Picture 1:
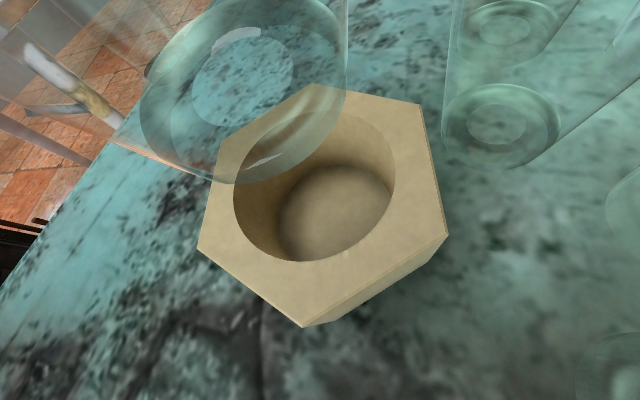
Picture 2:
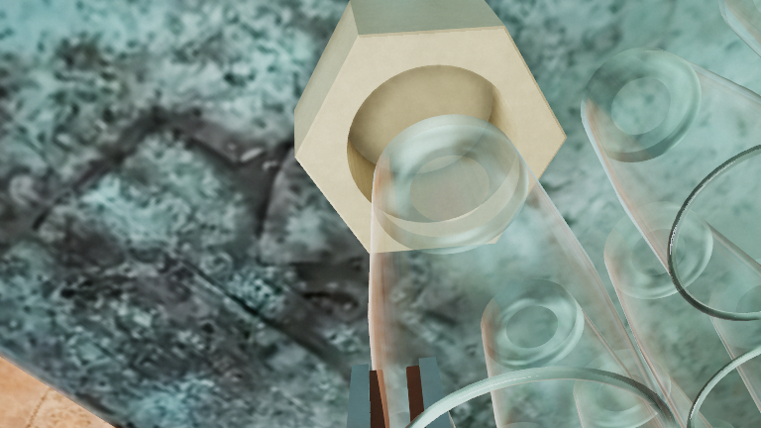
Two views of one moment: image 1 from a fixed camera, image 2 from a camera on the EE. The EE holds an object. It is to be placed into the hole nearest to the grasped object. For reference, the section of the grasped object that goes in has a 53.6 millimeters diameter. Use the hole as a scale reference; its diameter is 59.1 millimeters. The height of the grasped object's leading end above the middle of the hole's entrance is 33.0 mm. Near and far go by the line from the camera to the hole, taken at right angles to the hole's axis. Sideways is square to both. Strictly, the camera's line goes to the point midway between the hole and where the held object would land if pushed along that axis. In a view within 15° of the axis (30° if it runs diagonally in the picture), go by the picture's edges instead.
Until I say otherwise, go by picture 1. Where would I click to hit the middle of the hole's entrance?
(307, 176)

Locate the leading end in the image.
(252, 97)

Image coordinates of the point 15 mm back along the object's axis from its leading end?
(213, 38)

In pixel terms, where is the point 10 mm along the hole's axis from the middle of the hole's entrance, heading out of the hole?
(297, 160)

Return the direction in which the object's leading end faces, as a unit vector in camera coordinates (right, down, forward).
[0.20, 0.30, 0.93]

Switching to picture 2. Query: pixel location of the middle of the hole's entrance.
(432, 147)

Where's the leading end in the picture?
(446, 178)

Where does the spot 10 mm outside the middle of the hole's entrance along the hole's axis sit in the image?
(437, 160)

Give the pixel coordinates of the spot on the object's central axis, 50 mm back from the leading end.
(478, 288)

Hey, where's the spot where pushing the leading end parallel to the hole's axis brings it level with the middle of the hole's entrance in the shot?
(430, 135)

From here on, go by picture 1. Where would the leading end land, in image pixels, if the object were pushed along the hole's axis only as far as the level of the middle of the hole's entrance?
(299, 168)

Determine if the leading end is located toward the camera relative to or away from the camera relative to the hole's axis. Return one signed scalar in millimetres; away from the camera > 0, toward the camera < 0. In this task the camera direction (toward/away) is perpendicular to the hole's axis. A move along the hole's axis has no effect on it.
+4.8

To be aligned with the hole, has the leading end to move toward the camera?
yes

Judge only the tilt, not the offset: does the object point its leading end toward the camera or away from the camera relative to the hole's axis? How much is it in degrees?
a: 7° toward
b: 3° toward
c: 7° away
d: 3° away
c

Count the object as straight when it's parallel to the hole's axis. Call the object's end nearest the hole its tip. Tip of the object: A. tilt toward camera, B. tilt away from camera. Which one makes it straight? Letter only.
A

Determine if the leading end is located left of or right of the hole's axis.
left

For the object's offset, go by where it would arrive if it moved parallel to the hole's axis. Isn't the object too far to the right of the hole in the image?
No

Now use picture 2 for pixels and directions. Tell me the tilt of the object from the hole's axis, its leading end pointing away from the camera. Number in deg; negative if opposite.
-7

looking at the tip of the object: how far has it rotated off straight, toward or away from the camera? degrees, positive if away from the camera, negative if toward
-7°
